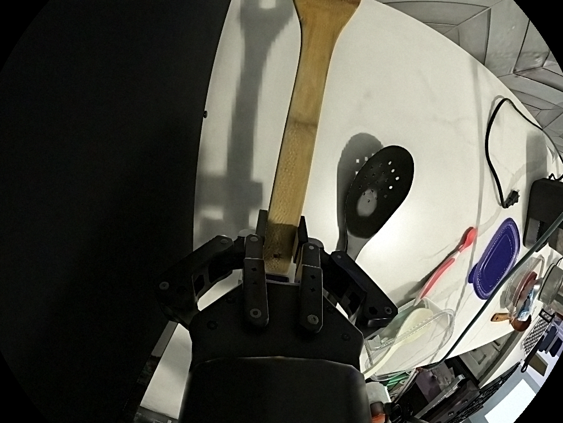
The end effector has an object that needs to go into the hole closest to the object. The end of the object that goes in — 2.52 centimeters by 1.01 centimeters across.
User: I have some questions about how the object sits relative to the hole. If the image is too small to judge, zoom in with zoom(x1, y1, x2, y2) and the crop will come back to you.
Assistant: zoom(190, 160, 330, 300)
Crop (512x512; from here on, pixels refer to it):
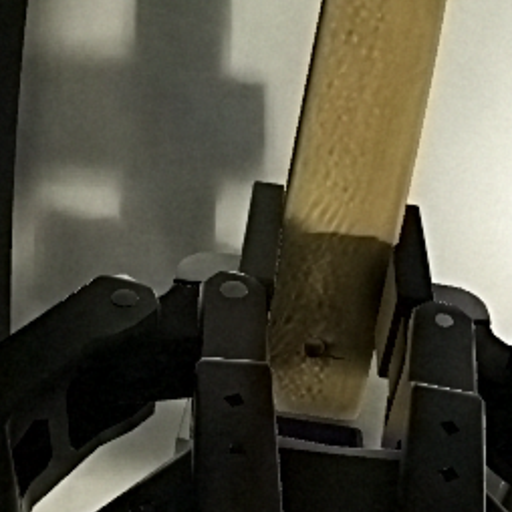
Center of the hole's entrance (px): (299, 433)
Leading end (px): (304, 405)
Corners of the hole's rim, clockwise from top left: (242, 411), (355, 428), (358, 455), (238, 437)
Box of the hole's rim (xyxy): [238, 411, 358, 455]
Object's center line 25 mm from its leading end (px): (322, 313)
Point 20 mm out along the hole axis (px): (315, 356)
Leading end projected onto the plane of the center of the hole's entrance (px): (302, 414)
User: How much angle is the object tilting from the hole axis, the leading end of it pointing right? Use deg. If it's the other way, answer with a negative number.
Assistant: 0
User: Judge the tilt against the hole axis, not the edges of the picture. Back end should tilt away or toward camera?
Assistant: away
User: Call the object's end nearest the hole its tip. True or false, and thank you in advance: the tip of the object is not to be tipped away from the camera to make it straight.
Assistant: True
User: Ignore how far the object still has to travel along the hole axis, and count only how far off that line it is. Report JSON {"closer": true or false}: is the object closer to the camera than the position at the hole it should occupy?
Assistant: {"closer": false}
